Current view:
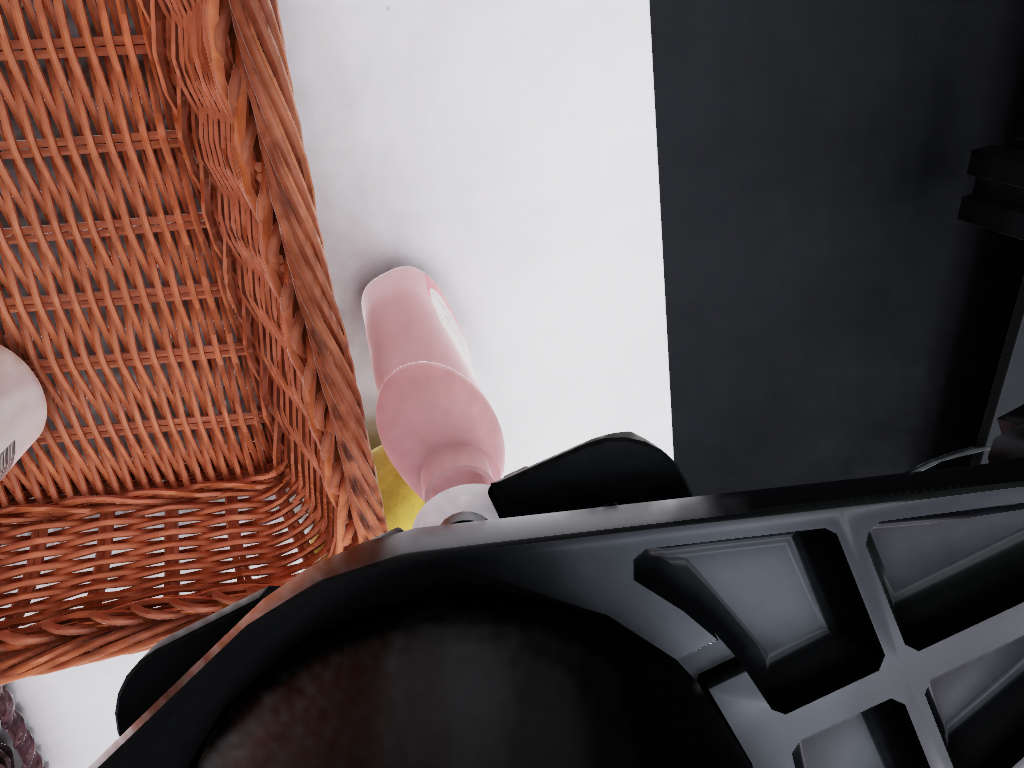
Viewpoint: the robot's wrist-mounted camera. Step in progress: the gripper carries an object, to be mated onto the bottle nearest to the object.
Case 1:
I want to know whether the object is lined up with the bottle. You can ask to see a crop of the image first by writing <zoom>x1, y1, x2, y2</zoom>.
<zoom>350, 410, 560, 620</zoom>
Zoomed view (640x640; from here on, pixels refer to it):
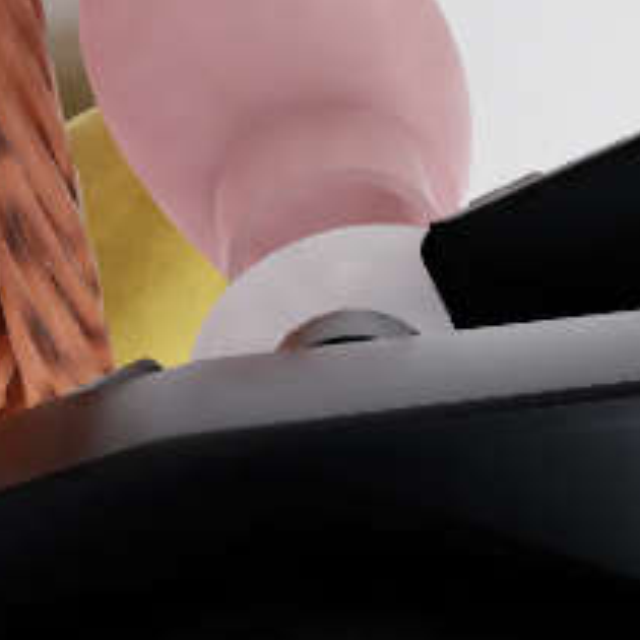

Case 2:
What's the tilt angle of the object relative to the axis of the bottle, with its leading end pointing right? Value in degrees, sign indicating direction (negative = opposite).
3

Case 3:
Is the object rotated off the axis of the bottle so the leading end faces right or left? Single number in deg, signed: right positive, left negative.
3

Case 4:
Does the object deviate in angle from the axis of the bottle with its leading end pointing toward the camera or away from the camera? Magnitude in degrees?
Away, 4°

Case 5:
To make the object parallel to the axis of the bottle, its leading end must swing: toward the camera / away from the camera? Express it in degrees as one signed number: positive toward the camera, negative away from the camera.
4

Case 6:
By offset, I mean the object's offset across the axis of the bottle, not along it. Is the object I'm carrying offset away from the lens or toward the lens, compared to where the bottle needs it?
It's offset toward the lens.

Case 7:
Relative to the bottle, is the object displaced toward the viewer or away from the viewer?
Toward the viewer

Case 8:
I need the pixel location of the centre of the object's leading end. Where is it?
(365, 365)

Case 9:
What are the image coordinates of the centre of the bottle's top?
(336, 256)

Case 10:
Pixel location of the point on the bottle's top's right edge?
(443, 227)

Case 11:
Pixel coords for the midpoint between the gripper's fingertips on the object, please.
(377, 402)

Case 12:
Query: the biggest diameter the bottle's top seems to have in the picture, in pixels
223 px

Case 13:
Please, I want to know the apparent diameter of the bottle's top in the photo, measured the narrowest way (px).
169 px

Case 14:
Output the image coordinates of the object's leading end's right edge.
(536, 323)

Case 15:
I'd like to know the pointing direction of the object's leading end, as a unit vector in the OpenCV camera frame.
[-0.17, -0.43, 0.88]

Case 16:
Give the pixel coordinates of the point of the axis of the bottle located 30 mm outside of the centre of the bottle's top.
(402, 514)

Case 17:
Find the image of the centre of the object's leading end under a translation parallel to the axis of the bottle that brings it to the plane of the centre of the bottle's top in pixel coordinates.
(336, 251)
